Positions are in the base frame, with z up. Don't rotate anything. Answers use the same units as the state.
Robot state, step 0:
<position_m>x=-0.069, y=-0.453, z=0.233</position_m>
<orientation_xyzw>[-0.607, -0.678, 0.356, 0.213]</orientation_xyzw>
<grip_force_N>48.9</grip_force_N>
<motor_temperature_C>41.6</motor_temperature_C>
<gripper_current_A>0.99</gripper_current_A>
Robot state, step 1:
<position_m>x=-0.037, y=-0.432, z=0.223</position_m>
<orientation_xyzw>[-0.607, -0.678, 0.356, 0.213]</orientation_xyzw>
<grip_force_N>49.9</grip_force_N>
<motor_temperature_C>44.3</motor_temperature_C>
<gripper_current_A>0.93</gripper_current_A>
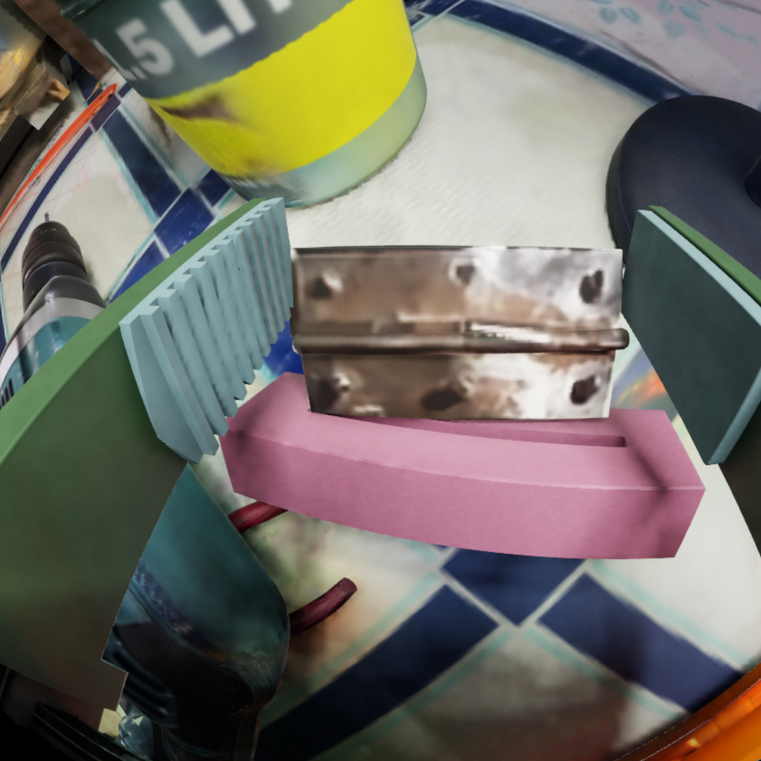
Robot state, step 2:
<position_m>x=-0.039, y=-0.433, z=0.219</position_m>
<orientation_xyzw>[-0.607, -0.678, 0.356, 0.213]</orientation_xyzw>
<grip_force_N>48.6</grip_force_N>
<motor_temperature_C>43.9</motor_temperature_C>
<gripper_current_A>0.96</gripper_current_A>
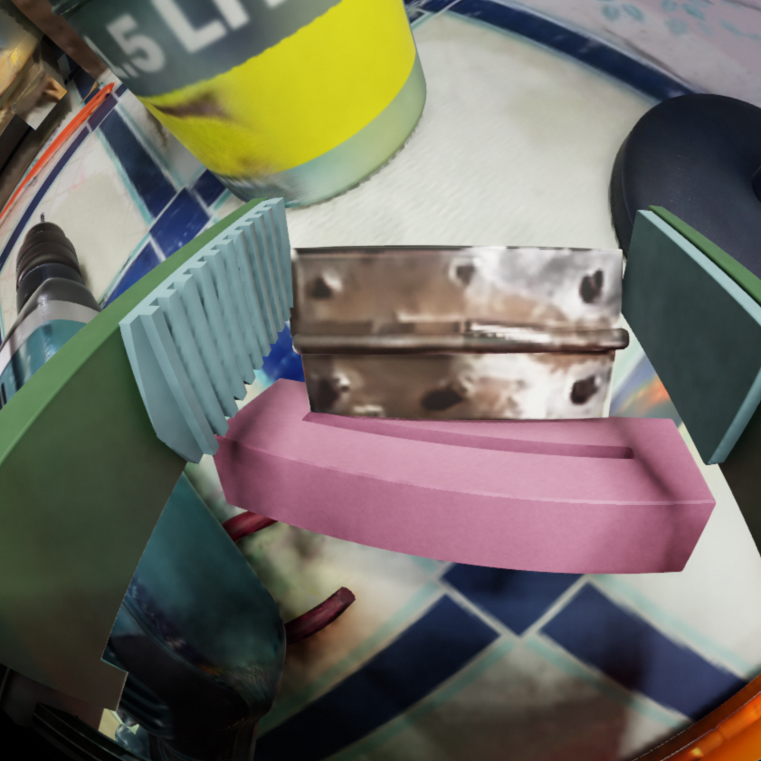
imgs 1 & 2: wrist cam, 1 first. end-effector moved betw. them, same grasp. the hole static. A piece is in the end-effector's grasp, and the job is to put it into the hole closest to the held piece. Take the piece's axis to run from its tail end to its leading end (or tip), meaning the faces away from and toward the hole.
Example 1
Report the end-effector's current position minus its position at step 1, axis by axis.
x=-0.002, y=-0.001, z=-0.004

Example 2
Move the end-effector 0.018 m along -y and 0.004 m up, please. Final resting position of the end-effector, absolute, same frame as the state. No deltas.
x=-0.039, y=-0.451, z=0.223
